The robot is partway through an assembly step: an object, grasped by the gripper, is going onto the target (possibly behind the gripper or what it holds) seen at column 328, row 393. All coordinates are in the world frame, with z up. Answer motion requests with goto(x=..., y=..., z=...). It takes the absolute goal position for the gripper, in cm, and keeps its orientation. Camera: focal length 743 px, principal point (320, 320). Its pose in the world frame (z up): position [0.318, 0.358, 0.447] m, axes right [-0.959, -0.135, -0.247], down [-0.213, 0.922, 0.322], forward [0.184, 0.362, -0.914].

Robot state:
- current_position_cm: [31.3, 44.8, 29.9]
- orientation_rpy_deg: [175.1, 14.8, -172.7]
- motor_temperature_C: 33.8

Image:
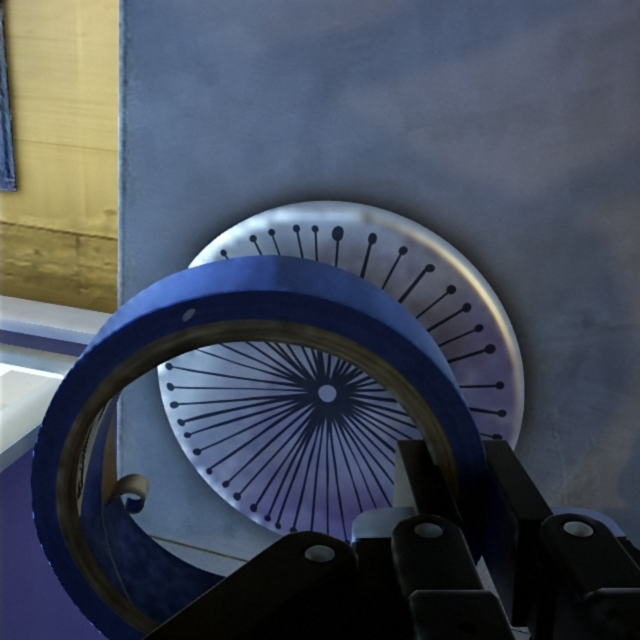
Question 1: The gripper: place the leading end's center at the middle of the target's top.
goto(x=30.7, y=44.7, z=26.4)

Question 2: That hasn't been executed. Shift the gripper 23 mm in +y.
goto(x=31.3, y=47.1, z=29.9)
